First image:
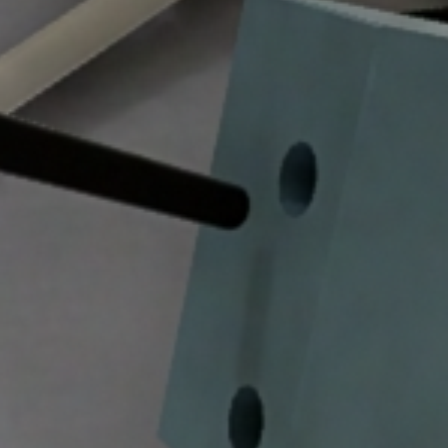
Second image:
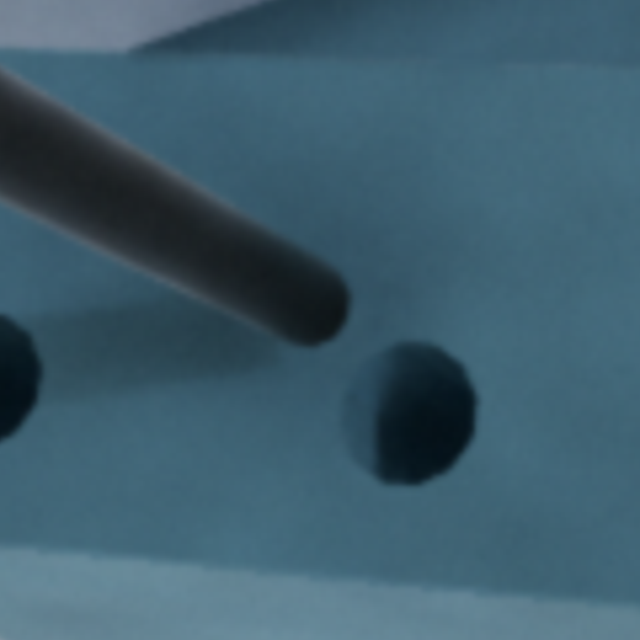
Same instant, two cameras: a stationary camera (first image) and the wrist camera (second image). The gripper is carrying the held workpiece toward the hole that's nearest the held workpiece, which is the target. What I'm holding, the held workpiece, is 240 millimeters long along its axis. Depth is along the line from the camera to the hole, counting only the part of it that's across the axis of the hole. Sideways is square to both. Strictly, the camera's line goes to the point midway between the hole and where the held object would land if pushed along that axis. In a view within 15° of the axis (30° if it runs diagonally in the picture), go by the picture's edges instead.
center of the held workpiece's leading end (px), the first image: (239, 209)
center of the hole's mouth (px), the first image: (297, 179)
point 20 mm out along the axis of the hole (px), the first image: (102, 153)
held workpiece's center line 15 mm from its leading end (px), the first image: (111, 174)
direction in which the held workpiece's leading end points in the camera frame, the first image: [0.73, 0.18, 0.66]
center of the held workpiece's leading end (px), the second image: (311, 304)
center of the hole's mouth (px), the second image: (408, 413)
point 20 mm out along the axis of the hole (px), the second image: (226, 285)
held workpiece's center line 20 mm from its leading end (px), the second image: (180, 233)
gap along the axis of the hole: 3.1 mm
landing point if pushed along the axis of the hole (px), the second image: (338, 324)
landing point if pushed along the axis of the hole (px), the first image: (267, 213)

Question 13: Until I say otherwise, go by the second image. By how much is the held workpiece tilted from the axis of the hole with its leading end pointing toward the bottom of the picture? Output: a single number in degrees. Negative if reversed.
-3

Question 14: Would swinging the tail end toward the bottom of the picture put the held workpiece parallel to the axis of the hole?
no

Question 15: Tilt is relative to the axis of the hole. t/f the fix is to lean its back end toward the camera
false

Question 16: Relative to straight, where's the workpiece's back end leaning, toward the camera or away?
It's leaning toward the camera.

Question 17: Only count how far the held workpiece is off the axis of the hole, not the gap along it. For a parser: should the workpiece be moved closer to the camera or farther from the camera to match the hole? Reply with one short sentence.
It should be moved closer to the camera.

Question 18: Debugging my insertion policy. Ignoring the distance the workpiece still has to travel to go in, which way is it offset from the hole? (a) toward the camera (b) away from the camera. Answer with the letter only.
b

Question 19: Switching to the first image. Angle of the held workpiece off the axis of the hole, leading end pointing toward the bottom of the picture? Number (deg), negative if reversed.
7

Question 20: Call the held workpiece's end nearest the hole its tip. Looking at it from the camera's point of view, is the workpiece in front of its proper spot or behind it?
behind

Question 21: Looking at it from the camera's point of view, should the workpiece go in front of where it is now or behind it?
front
